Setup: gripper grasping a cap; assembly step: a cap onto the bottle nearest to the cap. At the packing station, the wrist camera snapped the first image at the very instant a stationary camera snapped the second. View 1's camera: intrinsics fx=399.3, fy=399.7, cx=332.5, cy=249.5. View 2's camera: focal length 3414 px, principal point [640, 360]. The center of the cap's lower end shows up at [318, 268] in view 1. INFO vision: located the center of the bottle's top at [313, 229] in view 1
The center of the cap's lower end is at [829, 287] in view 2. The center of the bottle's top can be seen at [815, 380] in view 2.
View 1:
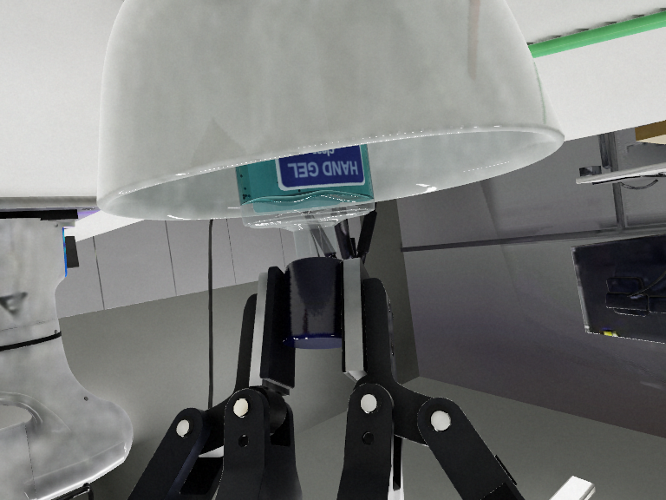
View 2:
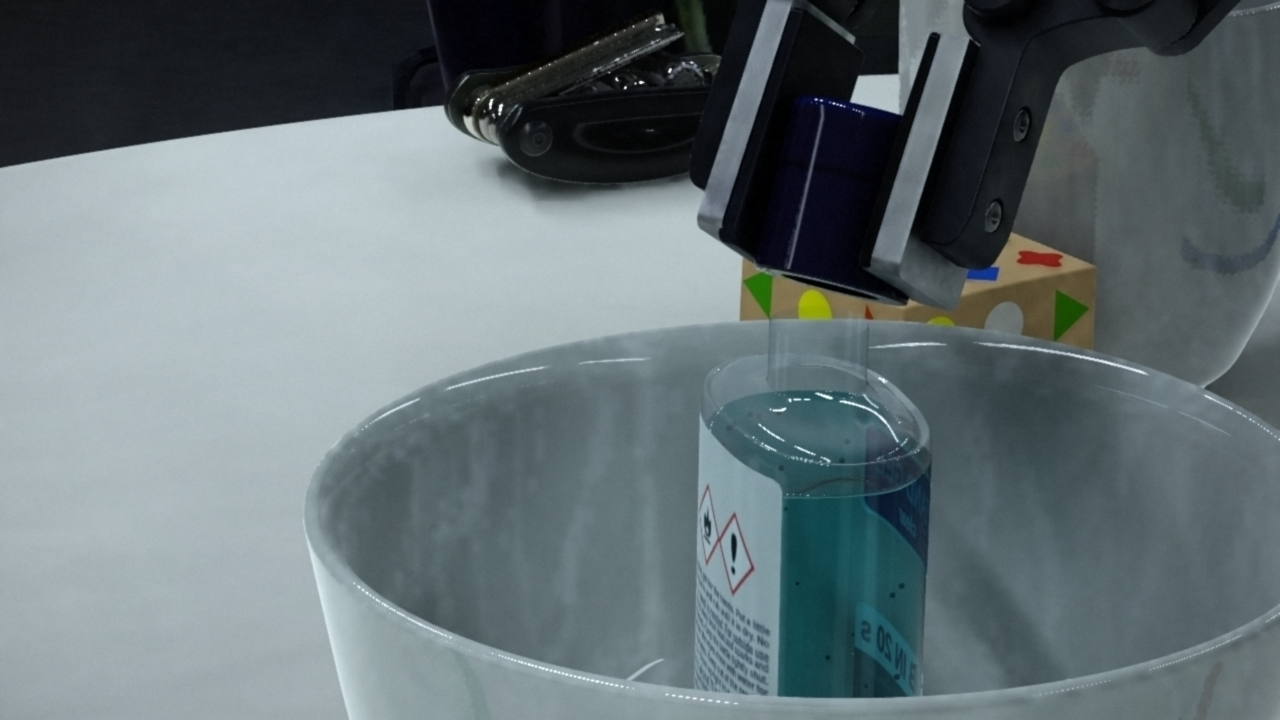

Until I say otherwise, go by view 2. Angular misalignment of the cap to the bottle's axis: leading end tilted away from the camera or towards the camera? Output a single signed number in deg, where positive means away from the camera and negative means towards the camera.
-22
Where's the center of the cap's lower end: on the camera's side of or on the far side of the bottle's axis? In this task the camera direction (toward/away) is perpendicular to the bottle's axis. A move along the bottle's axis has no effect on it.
Far side
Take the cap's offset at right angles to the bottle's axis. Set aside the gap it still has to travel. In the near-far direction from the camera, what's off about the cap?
It's too far from the camera.
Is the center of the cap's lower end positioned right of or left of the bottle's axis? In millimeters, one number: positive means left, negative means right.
-2
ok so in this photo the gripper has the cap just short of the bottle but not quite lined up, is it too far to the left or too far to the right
too far to the right
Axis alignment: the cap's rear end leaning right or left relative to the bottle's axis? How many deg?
13° right
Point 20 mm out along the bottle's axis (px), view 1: [320, 283]
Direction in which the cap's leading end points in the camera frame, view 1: [-0.02, -0.92, 0.39]
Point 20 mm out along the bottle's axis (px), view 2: [819, 254]
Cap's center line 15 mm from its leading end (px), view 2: [854, 190]
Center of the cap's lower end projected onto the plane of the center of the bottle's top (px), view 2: [827, 377]
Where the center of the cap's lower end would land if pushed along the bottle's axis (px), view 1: [313, 228]
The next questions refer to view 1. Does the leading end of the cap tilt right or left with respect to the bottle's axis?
Right
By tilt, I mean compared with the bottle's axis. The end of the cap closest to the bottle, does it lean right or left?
It leans right.
